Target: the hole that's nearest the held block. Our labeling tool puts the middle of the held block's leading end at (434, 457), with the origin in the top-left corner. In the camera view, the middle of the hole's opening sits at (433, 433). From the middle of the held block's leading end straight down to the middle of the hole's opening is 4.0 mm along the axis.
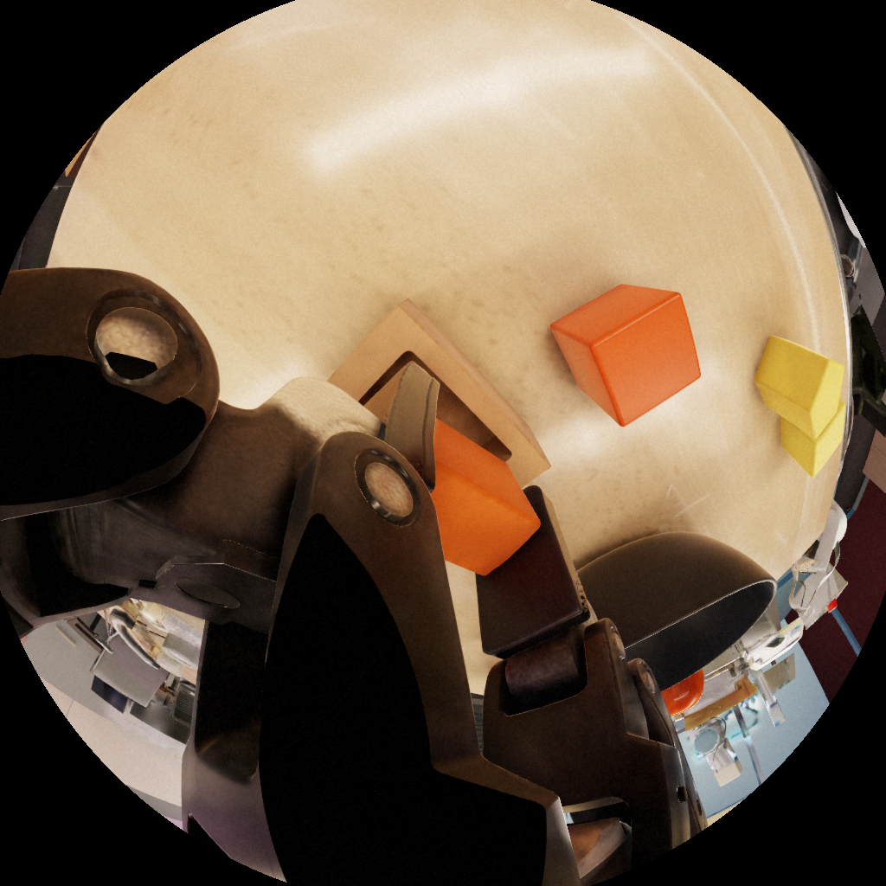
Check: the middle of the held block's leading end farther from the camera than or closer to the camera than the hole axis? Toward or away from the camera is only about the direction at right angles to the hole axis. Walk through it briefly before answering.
Leading end at (434, 457), hole at (433, 433)
Gap along the axis ≈ 4.0 mm
Pushed straight in, it lands at (434, 450)
Its miss has a component of 16.9 px farther from the camera
Scale that way ≈ 3.23 px/mm
Offset = 16.9 / 3.23 = 5.2 mm
Answer: Farther

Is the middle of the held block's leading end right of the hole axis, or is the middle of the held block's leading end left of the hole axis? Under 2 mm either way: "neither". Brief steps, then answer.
Leading end at (434, 457), hole at (433, 433)
Gap along the axis ≈ 4.0 mm
Pushed straight in, it lands at (434, 450)
Its miss has a component of 1.2 px right
Scale that way ≈ 3.68 px/mm
Offset = 1.2 / 3.68 = 0.3 mm
Answer: neither

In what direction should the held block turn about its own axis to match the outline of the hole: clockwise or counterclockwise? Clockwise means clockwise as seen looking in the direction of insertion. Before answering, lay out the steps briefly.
Across its leading end, its midline runs from (414, 484) to (455, 429)
Matched to the hole, that would run from (409, 481) to (460, 433)
So it's rolled about 11° counterclockwise
Answer: Clockwise

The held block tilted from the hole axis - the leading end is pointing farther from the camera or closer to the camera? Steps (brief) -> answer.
If it were straight, the held block would be seen about 31° from end-on
It's seen about 26° from end-on
Its back end leans 31 - 26 = 5° closer to the camera, so its leading end points farther from the camera
Answer: Farther

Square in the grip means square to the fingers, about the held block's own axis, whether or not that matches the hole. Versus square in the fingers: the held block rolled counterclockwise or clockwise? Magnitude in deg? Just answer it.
Counterclockwise, 11°

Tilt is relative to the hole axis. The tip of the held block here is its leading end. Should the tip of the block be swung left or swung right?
It should be swung right.

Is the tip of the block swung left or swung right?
It's swung left.
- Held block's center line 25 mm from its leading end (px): (448, 511)
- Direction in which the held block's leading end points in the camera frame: [-0.14, -0.39, 0.91]
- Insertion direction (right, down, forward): [-0.02, -0.48, 0.88]
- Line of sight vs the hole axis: 27°
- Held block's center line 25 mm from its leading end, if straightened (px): (433, 522)
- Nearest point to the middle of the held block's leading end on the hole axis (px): (433, 440)
